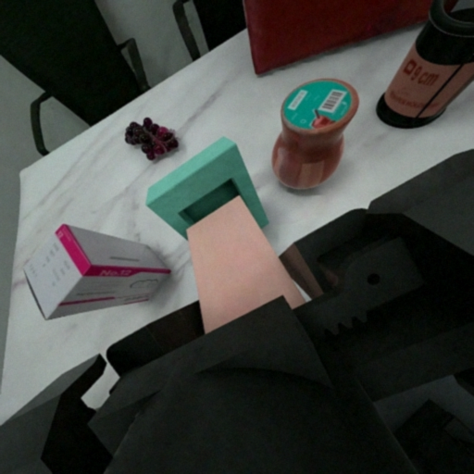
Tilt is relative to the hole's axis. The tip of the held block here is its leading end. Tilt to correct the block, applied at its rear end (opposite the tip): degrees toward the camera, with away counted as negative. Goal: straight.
7°
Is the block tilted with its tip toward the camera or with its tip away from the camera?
It's tilted 7° with its tip toward the camera.
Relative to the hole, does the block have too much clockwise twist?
No.
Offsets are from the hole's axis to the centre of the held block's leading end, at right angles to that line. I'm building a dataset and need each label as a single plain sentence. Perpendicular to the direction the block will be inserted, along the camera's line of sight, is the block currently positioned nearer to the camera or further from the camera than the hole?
It is positioned further from the camera.
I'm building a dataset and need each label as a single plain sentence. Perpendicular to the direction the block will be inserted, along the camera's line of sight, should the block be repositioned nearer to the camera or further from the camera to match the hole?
It should be repositioned nearer to the camera.
